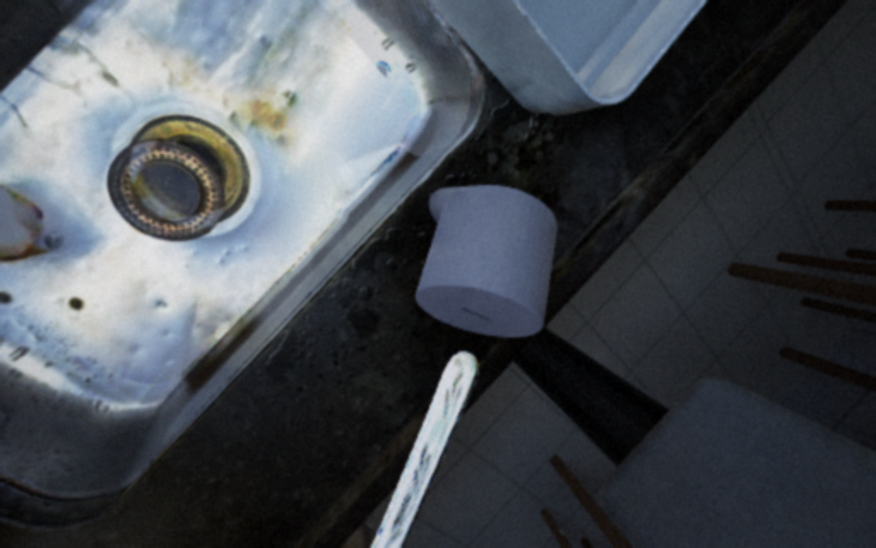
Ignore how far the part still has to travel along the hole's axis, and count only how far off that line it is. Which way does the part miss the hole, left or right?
right

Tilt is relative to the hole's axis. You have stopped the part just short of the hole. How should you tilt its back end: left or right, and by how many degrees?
Right, 10.6°

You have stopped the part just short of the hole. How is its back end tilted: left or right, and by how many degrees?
Left, 10.6°
